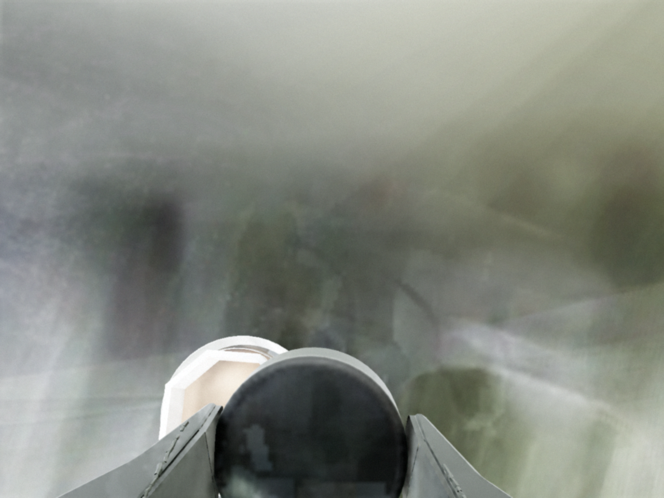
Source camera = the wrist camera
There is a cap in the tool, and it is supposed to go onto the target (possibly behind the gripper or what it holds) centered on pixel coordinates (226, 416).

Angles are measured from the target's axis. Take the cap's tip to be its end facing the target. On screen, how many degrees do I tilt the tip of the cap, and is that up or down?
8.6°, down
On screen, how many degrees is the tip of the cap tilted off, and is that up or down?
8.6°, up
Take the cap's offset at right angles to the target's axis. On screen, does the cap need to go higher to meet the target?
Yes
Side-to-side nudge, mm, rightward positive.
-20 mm
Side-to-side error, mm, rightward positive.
20 mm
